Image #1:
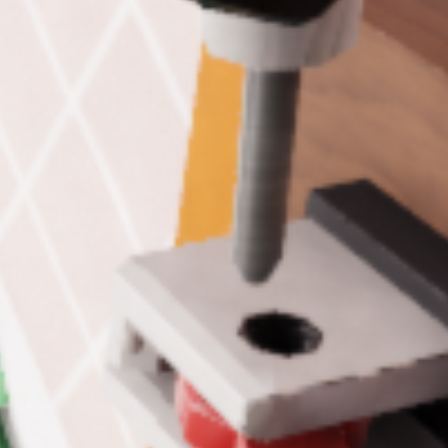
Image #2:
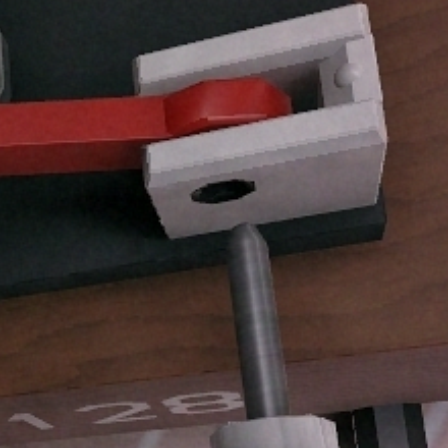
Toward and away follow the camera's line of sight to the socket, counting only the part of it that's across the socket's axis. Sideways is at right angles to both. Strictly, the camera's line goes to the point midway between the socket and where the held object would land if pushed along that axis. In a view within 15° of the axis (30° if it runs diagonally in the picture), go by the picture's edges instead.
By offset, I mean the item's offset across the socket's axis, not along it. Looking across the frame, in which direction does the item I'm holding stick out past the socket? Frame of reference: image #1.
To the left.
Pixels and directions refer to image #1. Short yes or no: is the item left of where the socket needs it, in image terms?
Yes
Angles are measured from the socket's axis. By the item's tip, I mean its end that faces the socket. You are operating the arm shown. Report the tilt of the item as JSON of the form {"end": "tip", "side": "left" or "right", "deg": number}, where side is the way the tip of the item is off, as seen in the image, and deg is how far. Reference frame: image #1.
{"end": "tip", "side": "right", "deg": 4}
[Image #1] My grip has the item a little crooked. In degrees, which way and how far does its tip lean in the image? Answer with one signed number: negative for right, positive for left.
-4°
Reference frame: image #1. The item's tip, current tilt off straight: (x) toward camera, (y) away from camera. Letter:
y
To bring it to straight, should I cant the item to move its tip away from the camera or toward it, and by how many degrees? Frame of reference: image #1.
Tip toward the camera, 2°
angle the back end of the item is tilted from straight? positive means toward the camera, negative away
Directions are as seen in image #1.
+2°
